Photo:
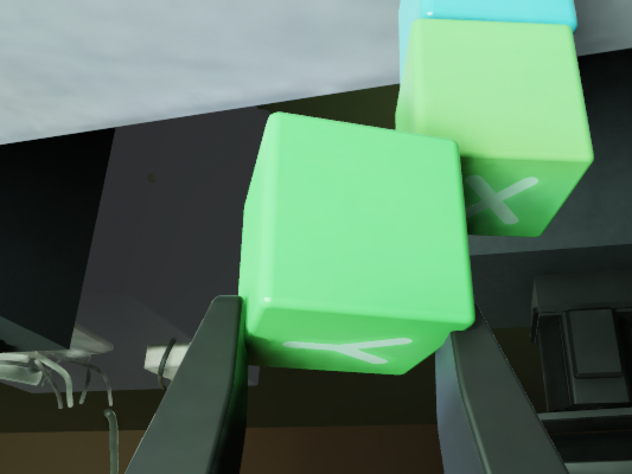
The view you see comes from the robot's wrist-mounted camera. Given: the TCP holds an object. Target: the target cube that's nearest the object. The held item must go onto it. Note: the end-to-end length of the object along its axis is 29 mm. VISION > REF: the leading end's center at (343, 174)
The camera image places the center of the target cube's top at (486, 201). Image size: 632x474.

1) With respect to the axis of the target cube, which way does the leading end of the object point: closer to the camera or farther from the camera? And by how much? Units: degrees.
0°

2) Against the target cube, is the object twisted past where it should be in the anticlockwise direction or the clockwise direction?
clockwise

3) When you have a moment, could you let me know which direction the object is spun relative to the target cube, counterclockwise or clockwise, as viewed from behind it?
Clockwise

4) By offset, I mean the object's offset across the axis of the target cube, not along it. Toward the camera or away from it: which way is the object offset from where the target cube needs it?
Toward

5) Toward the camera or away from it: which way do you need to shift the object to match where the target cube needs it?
Away

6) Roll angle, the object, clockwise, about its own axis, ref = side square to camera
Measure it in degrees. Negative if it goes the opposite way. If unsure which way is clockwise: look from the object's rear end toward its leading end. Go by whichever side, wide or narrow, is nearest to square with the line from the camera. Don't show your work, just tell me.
15

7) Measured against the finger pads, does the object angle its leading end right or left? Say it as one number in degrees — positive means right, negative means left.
0

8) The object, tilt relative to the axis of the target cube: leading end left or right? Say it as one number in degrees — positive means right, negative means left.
-1

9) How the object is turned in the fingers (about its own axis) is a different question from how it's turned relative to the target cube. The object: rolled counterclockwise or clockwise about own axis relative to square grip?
clockwise
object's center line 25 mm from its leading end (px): (344, 318)
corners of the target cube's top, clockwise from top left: (416, 152), (599, 159), (542, 239), (396, 234)
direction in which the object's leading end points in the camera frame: [-0.01, -0.90, 0.43]
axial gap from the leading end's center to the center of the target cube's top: 1.4 mm
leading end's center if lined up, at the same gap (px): (487, 208)
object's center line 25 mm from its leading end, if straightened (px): (340, 318)
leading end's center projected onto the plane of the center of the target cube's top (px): (343, 167)
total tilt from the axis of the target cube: 1°
